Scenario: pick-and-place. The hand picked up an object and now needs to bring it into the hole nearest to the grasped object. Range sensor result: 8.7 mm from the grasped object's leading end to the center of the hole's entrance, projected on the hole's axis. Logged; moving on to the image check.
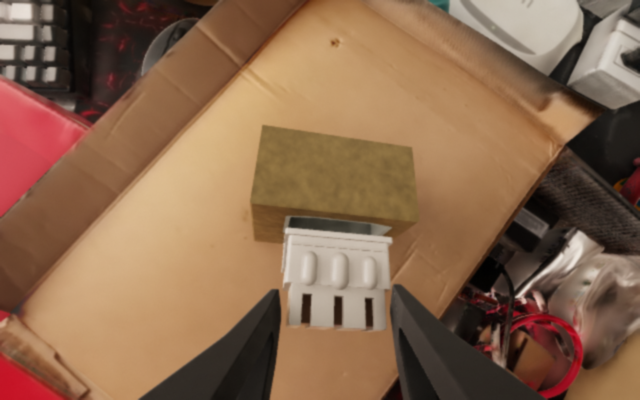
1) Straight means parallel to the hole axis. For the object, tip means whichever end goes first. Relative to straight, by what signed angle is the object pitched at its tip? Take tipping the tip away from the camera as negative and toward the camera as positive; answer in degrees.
-2°
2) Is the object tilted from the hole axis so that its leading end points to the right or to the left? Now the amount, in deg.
1° left
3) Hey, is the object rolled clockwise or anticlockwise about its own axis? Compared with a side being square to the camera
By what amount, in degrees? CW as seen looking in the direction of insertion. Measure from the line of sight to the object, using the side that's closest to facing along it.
11° clockwise
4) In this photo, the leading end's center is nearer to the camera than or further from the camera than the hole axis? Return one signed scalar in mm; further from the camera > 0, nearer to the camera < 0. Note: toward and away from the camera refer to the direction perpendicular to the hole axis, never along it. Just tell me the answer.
-12
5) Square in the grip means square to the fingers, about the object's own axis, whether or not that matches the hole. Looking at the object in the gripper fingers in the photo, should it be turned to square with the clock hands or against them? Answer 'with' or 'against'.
against
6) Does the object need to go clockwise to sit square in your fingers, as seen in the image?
No
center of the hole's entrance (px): (334, 230)
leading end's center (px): (335, 240)
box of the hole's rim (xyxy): [286, 215, 389, 242]
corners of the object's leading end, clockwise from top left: (285, 227), (392, 236), (375, 251), (283, 243)
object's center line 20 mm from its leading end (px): (334, 288)
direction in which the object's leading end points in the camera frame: [0.04, -0.89, 0.45]
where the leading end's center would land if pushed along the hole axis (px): (335, 221)
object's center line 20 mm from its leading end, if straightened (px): (333, 289)
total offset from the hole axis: 12 mm
